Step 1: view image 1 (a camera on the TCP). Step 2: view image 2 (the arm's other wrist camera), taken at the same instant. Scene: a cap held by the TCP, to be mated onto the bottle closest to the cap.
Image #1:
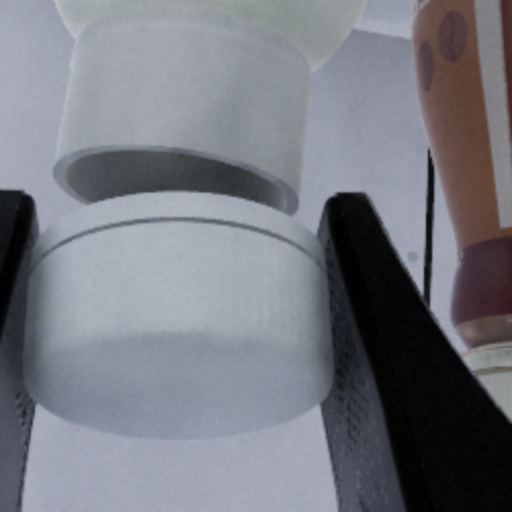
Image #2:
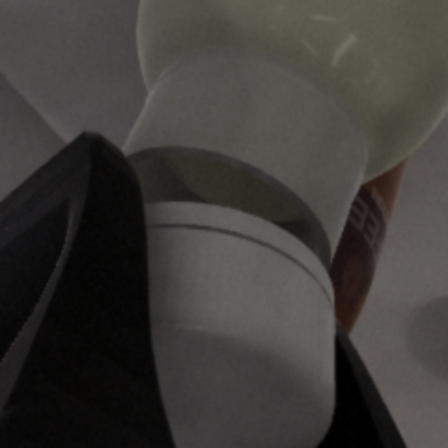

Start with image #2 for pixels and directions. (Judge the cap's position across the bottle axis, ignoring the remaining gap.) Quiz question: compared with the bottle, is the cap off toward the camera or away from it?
Away from it
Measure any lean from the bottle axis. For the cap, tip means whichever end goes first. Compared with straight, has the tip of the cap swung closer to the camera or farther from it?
farther
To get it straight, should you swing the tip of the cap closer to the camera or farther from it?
closer
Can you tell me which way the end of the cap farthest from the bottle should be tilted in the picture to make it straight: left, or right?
Left
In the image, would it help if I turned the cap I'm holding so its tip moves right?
Yes
